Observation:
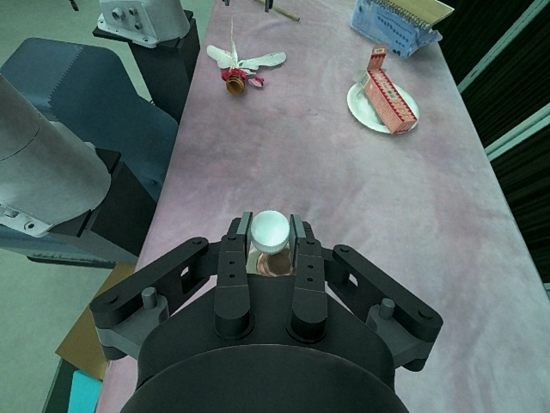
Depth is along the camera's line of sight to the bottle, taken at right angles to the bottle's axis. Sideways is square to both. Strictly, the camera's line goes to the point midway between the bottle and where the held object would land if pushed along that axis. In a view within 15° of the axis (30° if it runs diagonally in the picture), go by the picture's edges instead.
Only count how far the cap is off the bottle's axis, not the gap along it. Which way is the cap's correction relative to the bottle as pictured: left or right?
Right

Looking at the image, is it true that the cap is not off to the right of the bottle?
Yes

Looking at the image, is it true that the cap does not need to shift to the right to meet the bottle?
No

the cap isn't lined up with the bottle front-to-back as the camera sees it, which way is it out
back, away from the camera

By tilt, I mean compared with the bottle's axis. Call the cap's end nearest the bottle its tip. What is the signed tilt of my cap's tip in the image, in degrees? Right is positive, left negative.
5°
